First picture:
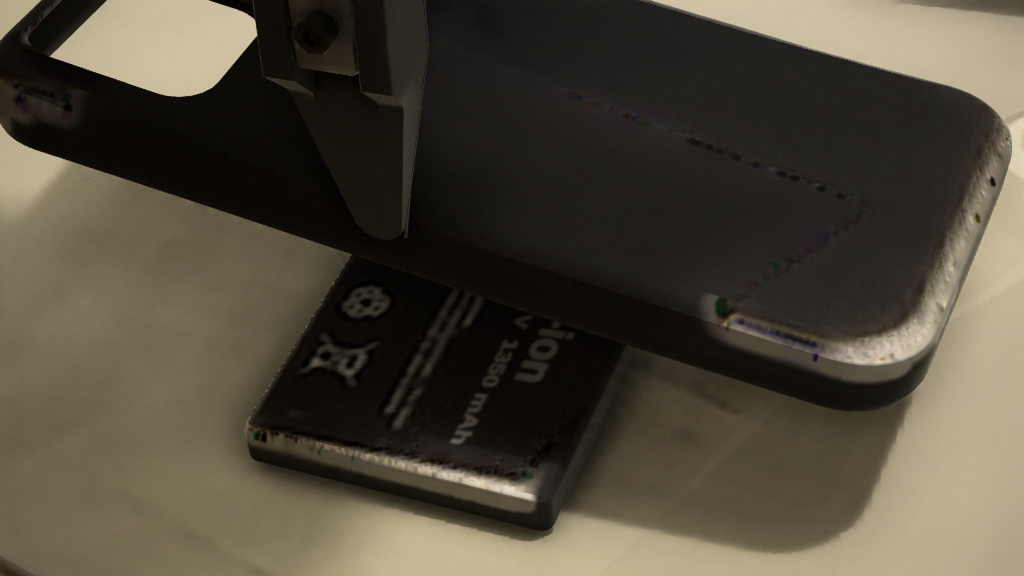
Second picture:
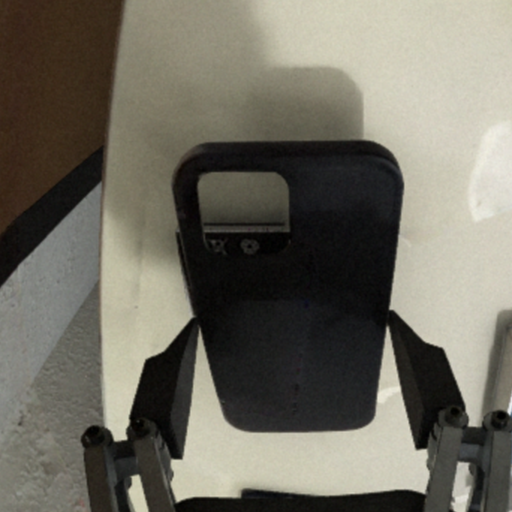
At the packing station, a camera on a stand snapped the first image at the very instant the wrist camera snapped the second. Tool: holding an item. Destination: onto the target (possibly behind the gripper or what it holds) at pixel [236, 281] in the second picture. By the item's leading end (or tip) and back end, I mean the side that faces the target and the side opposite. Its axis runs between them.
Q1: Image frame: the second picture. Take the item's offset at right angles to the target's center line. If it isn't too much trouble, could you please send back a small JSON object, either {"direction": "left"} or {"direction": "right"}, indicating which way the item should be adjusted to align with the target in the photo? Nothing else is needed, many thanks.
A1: {"direction": "left"}

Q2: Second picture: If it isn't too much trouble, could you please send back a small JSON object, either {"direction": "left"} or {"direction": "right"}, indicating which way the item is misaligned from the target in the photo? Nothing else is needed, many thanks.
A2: {"direction": "right"}

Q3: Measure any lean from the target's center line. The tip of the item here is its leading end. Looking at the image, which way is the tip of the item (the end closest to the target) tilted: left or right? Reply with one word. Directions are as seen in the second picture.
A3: left

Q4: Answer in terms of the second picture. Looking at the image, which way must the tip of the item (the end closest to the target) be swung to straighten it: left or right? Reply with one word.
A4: right

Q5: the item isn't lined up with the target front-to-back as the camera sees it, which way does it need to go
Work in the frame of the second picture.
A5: back, away from the camera

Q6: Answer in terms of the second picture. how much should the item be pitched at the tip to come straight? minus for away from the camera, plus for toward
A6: -7.4°

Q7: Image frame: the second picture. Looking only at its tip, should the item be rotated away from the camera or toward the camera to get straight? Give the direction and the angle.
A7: Away from the camera, 7.4°

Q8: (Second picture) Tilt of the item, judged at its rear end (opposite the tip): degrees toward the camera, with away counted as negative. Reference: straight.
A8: -7.4°
